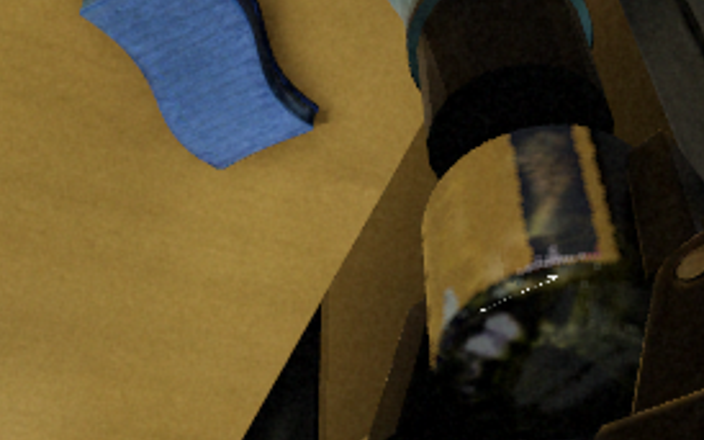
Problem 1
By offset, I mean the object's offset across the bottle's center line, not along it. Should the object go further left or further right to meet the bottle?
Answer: left

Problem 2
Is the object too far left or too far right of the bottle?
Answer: right

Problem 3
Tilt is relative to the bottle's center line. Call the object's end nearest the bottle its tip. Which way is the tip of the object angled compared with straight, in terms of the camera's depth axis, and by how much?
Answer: Away from the camera, 4°

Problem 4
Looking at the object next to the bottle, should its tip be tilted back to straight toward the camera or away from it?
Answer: Its tip should be tilted back toward the camera.
